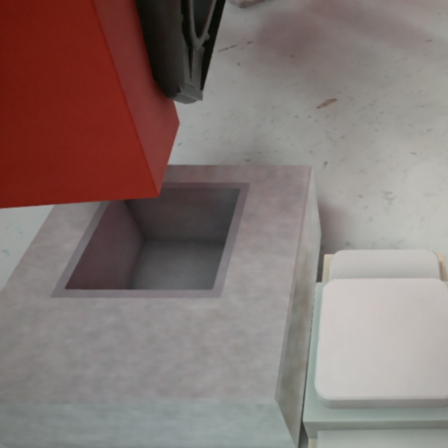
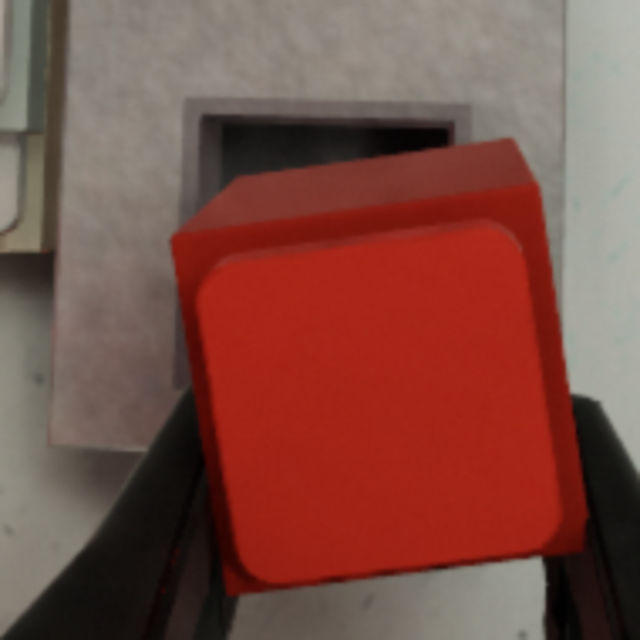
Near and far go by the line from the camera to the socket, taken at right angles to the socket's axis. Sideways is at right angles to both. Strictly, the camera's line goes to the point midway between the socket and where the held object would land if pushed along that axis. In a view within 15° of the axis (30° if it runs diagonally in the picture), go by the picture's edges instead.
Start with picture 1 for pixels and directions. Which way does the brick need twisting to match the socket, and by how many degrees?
Clockwise, 10°

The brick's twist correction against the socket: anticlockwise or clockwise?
The twist correction is clockwise.

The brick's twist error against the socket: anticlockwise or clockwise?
The twist error is anticlockwise.

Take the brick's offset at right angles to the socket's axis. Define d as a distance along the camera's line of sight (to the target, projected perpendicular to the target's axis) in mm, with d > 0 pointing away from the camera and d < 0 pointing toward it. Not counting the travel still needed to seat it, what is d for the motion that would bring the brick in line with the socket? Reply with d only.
-9

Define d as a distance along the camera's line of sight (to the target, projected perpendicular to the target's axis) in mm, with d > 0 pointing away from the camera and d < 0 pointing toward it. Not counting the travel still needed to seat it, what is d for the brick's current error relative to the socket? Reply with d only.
9

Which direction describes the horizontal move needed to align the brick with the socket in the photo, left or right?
Right

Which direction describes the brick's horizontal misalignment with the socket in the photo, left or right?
Left

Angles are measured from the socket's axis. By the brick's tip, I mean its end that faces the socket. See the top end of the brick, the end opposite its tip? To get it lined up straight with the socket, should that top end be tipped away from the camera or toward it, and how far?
Toward the camera, 6 degrees.

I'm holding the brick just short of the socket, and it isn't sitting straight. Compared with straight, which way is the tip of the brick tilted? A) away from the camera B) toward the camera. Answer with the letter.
B

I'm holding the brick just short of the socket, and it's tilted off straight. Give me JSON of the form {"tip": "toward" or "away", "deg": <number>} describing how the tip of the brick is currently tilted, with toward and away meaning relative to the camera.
{"tip": "toward", "deg": 6}

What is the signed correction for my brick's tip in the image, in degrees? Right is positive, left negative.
6°

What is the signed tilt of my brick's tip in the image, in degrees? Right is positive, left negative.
-6°

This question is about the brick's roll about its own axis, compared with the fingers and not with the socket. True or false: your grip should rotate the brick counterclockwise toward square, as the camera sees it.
False

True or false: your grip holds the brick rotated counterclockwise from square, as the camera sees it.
True

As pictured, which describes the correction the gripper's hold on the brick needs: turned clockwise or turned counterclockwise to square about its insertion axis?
It needs to be turned clockwise.
